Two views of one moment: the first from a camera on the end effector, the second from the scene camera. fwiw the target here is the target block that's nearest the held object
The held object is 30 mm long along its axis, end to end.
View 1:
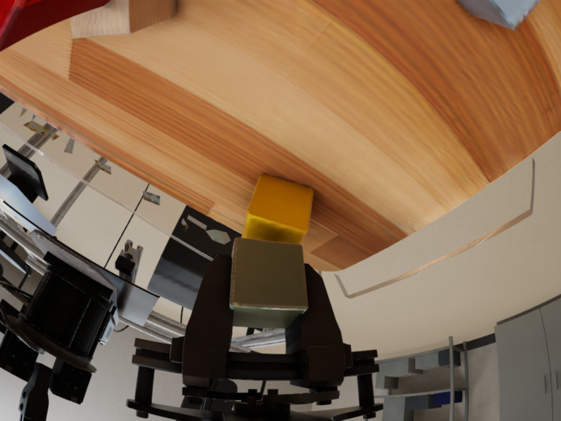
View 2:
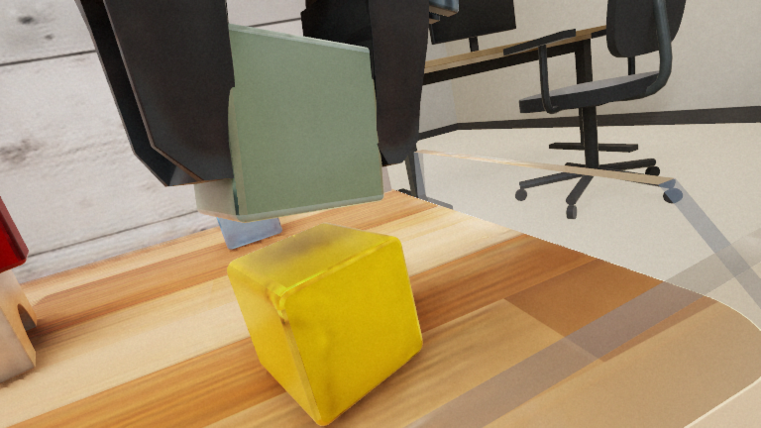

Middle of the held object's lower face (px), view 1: (263, 256)
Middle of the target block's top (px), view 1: (270, 241)
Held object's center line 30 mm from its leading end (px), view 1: (263, 319)
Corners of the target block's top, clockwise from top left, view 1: (246, 214), (307, 232), (290, 262), (239, 248)
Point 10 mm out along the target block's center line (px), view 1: (266, 258)
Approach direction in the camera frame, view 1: [0.17, -0.74, 0.65]
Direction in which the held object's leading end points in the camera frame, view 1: [-0.04, -0.76, 0.65]
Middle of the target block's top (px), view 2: (308, 248)
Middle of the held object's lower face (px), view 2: (288, 209)
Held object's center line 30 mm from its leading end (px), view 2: (273, 59)
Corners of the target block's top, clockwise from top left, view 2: (224, 262), (327, 219), (399, 233), (277, 296)
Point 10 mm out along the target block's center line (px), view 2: (295, 205)
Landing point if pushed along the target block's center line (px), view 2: (301, 251)
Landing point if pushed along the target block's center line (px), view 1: (267, 239)
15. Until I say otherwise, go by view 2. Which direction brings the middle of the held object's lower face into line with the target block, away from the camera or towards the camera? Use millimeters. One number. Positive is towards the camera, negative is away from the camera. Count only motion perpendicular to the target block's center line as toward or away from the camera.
0
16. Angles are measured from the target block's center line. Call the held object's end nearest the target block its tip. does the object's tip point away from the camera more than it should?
no
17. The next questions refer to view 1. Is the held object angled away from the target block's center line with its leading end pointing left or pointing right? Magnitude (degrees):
Left, 12.4°
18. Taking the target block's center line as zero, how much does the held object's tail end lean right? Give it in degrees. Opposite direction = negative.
12.4
